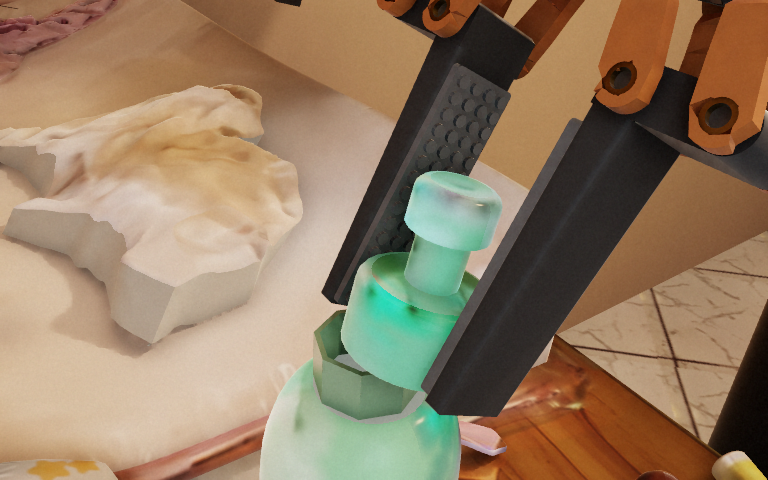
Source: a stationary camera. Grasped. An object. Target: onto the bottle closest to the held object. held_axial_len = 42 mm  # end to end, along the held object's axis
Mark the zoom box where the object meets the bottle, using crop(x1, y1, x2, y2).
crop(210, 100, 590, 480)
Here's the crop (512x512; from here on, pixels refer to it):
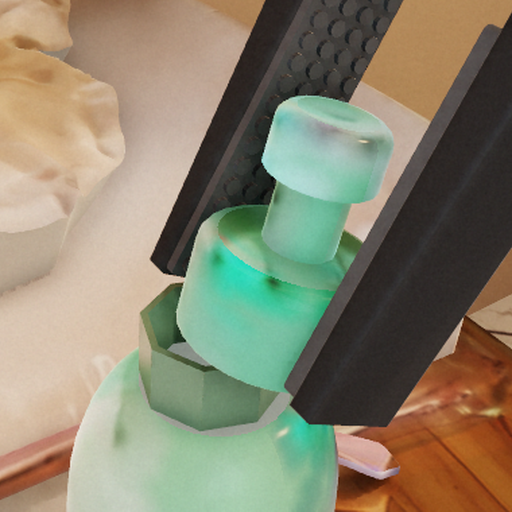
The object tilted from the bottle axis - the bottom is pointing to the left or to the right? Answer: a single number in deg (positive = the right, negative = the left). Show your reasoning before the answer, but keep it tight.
Bottom at (269, 335)
30 mm back along its center line: (317, 182)
If it were straight, that would be at (284, 187)
The difference has a component of 33.6 px to the right
At about 6.24 px/mm, that's 33.6 / 6.24 = 5.4 mm
Its top leans asin(5.4 / 30) = 10° that way, so its bottom points to the left
Answer: -10
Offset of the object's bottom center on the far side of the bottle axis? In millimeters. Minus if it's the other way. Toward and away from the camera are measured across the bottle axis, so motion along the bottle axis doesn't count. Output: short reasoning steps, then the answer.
Bottom at (269, 335), bottle at (214, 321)
Gap along the axis ≈ 5.9 mm
Pushed straight on, it lands at (266, 360)
Its miss has a component of 34.6 px nearer to the camera
Scale that way ≈ 3.56 px/mm
Offset = 34.6 / 3.56 = 9.7 mm
Answer: -9.7
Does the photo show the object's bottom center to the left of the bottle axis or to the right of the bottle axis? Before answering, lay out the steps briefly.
Bottom at (269, 335), bottle at (214, 321)
Gap along the axis ≈ 5.9 mm
Pushed straight on, it lands at (266, 360)
Its miss has a component of 55.5 px to the right
Scale that way ≈ 5.49 px/mm
Offset = 55.5 / 5.49 = 10.1 mm
Answer: Right
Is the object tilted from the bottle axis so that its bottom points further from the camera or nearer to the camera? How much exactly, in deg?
8° nearer
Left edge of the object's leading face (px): (175, 312)
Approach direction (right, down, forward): [-0.06, 0.86, 0.51]
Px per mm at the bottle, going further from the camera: 3.4
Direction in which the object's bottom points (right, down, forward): [-0.25, 0.89, 0.39]
